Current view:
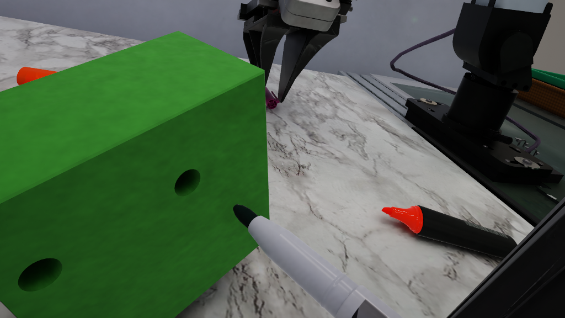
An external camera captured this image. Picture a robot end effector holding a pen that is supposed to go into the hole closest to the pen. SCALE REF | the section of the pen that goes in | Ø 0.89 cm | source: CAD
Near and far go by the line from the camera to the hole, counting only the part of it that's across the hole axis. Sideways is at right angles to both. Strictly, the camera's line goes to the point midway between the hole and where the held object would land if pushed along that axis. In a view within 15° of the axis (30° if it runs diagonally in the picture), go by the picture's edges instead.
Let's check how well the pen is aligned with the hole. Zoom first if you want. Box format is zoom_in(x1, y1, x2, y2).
zoom_in(140, 100, 350, 310)
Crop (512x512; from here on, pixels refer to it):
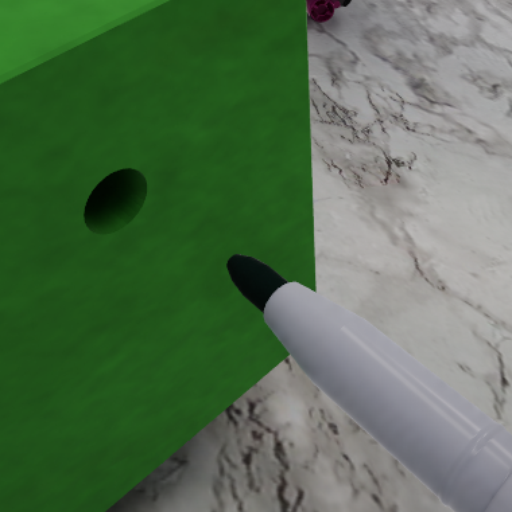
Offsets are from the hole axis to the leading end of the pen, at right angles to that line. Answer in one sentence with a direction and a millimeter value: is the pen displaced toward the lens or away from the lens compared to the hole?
It is displaced 2.6 mm toward the lens.
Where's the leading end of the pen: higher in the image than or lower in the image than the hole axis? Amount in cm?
0.30 cm higher
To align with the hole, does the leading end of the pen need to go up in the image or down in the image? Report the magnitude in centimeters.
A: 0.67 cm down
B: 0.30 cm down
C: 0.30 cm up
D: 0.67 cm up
B
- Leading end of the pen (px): x=229, y=258
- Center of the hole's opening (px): x=116, y=201
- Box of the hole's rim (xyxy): [84, 168, 147, 234]
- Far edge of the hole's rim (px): x=135, y=216
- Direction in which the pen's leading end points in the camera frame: [-0.71, -0.49, 0.50]
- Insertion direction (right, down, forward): [-0.73, -0.45, 0.51]
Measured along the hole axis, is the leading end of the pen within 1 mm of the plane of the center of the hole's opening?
No
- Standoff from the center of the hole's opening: 2.08 cm
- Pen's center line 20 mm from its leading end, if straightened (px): x=357, y=356
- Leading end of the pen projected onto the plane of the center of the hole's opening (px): x=121, y=174
